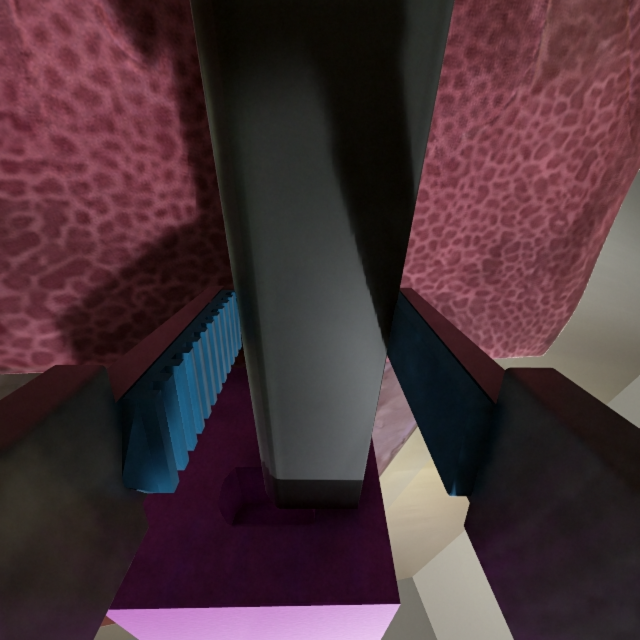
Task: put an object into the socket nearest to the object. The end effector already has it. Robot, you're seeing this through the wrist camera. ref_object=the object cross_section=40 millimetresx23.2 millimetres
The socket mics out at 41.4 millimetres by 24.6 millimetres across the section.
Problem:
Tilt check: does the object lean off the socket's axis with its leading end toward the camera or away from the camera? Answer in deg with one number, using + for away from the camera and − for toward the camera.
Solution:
-0.1
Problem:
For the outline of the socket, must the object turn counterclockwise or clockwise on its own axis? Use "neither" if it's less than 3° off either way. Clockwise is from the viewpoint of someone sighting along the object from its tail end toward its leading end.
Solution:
neither
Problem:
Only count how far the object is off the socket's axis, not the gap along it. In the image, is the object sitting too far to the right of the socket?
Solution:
Yes
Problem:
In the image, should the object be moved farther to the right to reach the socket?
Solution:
No
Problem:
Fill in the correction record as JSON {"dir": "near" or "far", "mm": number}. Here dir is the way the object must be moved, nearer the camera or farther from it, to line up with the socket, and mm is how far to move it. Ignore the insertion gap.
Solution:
{"dir": "near", "mm": 2.3}
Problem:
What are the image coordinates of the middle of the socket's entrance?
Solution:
[267, 493]
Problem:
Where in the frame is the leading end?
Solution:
[311, 482]
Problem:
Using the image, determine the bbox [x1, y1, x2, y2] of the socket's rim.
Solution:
[217, 466, 315, 525]
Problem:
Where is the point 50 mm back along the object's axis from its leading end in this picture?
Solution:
[311, 410]
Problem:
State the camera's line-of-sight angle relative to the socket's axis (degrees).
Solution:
26.6°
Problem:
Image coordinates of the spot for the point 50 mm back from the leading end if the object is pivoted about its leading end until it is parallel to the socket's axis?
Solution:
[311, 410]
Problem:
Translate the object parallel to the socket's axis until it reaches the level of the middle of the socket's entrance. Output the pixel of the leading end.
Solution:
[311, 482]
